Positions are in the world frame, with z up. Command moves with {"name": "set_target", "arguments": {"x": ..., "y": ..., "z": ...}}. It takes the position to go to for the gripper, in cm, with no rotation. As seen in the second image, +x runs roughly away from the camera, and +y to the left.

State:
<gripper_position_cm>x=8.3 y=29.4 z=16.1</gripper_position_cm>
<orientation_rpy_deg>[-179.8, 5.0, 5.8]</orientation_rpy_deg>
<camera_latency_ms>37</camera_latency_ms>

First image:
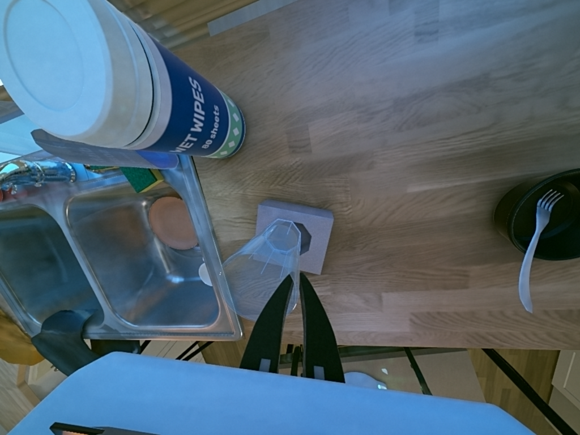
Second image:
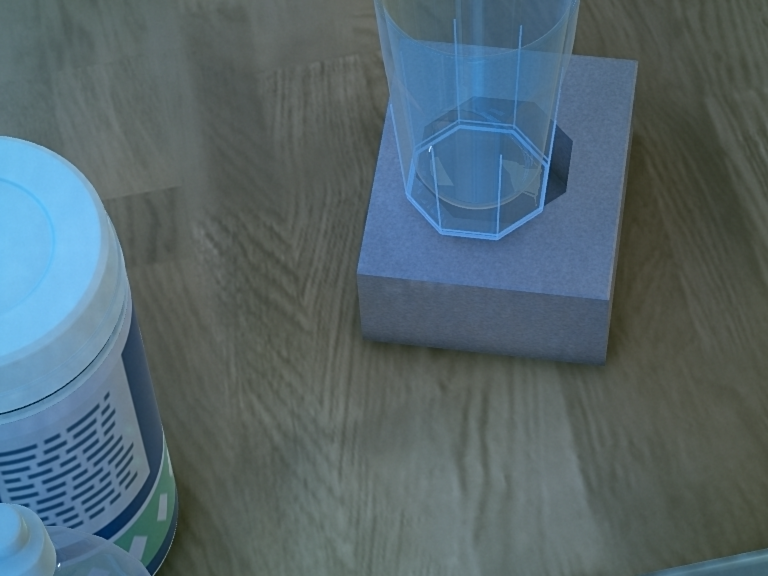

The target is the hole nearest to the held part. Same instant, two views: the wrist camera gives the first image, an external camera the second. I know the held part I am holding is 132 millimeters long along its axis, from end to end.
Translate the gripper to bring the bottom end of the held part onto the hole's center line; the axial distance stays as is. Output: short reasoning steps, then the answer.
Now at x=8.3 y=29.4 z=16.1
Move by x=1.5 y=-0.5 z=0.0
x: 8.3 + 1.5 = 9.8
y: 29.4 - 0.5 = 28.9
z: 16.1 + 0.0 = 16.1
Answer: {"name": "set_target", "arguments": {"x": 9.8, "y": 28.9, "z": 16.1}}
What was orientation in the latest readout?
[-179.8, 5.0, 5.8]
